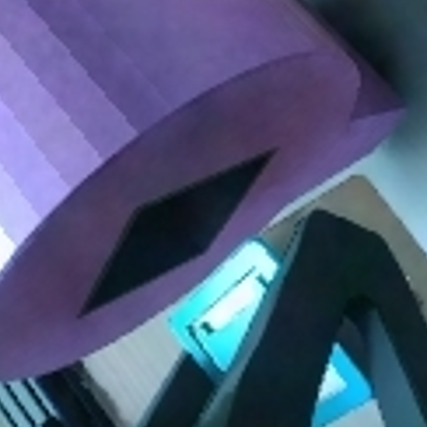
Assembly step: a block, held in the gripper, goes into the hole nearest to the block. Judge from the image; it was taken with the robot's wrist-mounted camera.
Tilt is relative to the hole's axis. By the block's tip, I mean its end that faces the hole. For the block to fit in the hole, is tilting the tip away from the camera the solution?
Yes
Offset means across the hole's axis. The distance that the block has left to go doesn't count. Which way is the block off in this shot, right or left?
It's off to the right.
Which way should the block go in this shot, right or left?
It should go left.
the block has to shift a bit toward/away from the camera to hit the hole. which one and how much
away, 5.3 mm
